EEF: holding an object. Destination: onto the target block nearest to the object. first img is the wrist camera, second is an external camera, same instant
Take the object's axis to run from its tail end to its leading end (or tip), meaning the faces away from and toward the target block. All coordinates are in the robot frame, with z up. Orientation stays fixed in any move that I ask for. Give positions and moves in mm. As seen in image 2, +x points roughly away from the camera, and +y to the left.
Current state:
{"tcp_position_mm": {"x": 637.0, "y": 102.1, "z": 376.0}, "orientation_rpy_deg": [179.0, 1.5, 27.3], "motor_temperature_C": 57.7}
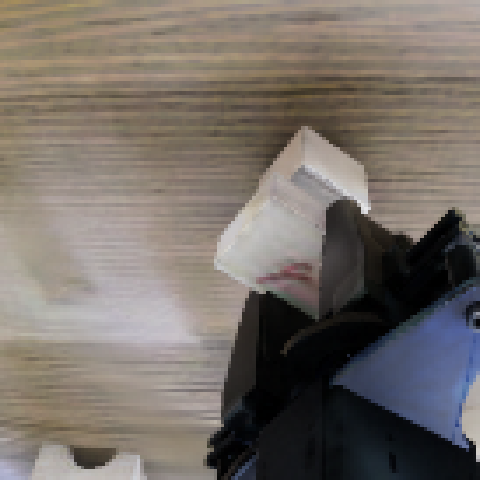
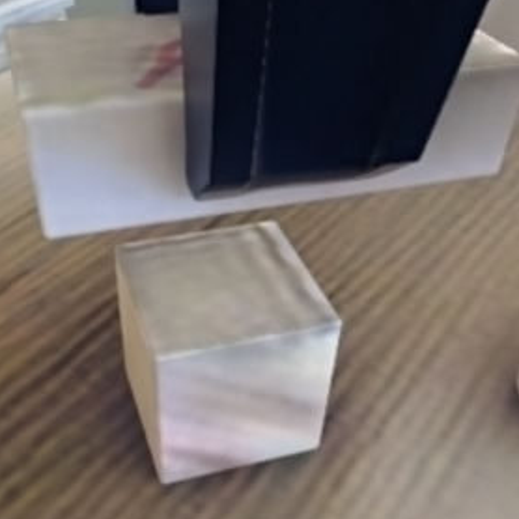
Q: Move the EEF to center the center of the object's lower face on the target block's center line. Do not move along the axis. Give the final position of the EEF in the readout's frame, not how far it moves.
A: {"x": 633.5, "y": 105.6, "z": 376.0}
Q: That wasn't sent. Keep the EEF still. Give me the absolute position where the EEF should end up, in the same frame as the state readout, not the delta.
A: {"x": 637.0, "y": 102.1, "z": 376.0}
